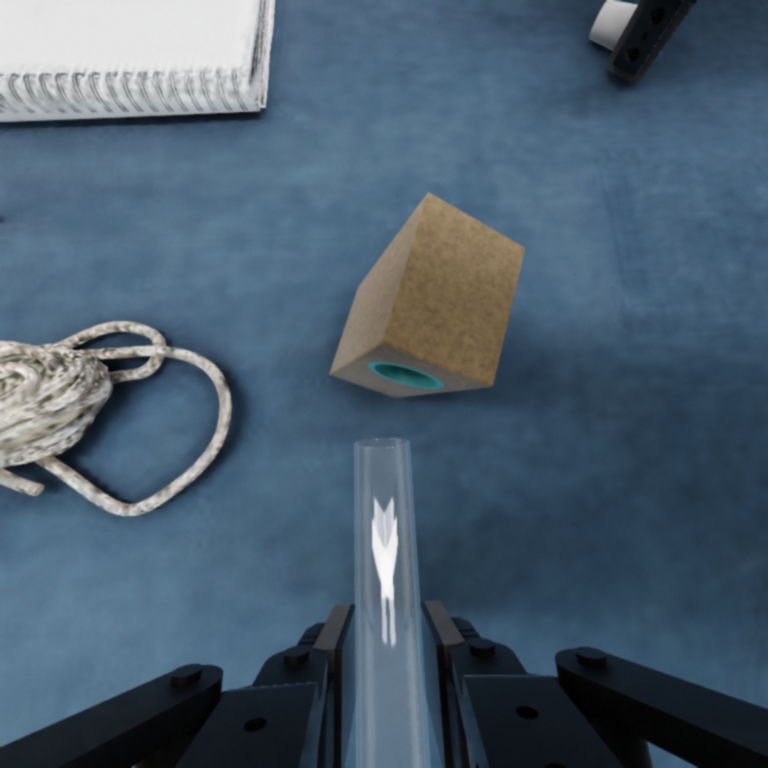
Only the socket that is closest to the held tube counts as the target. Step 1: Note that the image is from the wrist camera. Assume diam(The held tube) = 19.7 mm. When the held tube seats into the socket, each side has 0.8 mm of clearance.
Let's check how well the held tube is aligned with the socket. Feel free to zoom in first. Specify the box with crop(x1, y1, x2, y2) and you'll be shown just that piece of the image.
crop(180, 340, 540, 700)
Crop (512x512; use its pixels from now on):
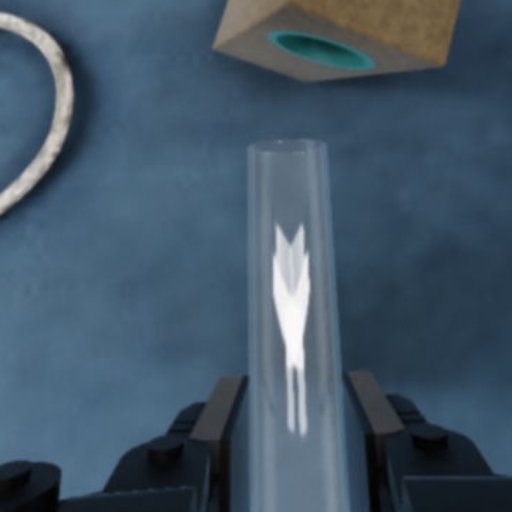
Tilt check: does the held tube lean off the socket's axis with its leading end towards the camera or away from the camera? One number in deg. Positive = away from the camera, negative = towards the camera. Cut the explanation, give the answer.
+10
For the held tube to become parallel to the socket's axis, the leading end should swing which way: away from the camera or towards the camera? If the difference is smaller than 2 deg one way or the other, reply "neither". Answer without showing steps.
towards
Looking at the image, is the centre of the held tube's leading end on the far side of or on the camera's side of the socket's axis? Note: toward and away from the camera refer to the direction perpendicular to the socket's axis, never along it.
far side
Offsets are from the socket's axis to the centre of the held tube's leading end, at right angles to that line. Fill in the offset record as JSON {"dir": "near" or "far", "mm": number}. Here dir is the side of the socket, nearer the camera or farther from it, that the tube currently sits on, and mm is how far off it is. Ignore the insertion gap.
{"dir": "far", "mm": 13.4}
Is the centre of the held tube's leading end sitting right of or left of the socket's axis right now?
left
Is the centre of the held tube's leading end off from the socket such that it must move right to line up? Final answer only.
yes
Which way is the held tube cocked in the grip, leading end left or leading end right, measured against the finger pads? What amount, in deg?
0 deg
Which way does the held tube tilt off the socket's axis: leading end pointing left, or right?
left
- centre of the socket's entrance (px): (320, 51)
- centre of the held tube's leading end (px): (287, 145)
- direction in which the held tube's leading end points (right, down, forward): [-0.04, -0.94, 0.34]
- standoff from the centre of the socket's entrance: 22.4 mm
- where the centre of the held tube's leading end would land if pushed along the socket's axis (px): (311, 61)
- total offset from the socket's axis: 13.4 mm
